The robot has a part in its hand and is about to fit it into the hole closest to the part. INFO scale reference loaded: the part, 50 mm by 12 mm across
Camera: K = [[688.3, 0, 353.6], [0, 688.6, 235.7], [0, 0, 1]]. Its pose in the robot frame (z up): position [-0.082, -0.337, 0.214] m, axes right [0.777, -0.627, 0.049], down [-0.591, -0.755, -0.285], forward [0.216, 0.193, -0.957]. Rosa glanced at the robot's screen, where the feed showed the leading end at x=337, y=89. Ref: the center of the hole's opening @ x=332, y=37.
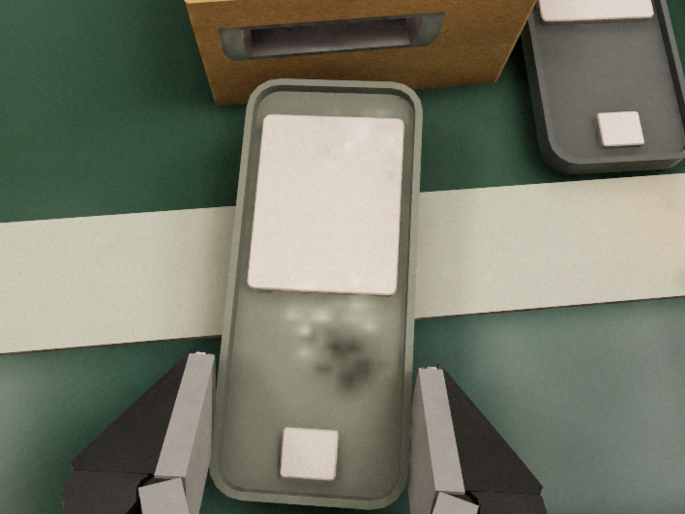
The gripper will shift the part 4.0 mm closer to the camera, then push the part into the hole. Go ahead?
No. Tilt the part's tail end 10.5 degrees right, pivoting on its leading end. Twist it 6.5 degrees clockwise, as seen from its tail end. Then make that move, and slide it straight in.
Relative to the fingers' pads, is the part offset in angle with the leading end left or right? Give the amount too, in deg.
0.2 degrees right
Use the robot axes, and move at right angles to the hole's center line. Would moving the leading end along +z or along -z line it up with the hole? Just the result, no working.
+z
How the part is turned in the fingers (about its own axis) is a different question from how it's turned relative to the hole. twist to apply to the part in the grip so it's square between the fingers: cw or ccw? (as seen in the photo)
cw
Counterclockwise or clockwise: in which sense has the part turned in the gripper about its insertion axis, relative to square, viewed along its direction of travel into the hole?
Counterclockwise
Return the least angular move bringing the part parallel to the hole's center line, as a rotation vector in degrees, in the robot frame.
[-2, 1, 10]
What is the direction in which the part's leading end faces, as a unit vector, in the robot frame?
[0.67, 0.74, 0.05]
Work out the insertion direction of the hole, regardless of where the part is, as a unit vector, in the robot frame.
[0.53, 0.85, 0.00]
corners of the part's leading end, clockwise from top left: x=264, y=78, x=408, y=82, x=407, y=99, x=271, y=95
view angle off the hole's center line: 57.7 degrees
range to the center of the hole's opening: 21.0 cm
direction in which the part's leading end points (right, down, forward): [0.06, -0.97, 0.24]
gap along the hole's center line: 14.7 mm
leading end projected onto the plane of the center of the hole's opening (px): x=332, y=45
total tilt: 10.6 degrees
